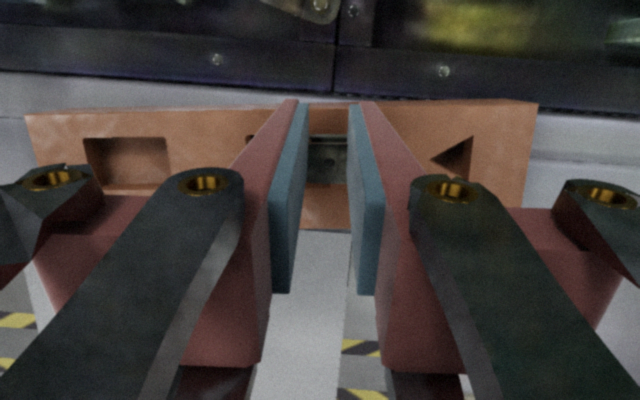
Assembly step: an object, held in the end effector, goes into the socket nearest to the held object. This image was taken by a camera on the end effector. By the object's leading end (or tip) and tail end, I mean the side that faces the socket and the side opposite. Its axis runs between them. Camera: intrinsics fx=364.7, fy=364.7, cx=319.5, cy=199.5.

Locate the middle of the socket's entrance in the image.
(289, 161)

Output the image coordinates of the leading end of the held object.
(320, 153)

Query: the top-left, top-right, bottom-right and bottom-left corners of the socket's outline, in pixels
(244, 135), (331, 133), (332, 187), (249, 188)

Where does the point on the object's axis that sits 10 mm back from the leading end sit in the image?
(320, 161)

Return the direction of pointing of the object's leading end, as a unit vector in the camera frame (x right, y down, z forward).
[0.02, -0.37, 0.93]

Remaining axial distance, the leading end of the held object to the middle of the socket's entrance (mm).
2.4 mm

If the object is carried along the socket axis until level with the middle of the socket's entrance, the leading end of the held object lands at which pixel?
(321, 151)

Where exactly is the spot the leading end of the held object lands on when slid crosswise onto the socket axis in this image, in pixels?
(288, 163)

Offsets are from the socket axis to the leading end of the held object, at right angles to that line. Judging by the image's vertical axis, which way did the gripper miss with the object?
Up

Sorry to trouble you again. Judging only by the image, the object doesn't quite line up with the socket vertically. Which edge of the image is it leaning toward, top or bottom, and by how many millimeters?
Top, 3.6 mm

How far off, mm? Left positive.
-10.9 mm

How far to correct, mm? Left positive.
10.9 mm

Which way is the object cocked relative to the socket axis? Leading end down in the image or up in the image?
up

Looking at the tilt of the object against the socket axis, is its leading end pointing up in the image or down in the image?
up

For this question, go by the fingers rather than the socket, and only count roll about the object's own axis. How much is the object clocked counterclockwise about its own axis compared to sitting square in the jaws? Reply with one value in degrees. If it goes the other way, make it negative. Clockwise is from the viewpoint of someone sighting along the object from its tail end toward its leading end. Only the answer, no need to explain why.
1.4

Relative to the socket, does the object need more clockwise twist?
No.

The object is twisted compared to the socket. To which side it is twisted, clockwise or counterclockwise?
Clockwise

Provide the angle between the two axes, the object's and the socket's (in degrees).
2.7°
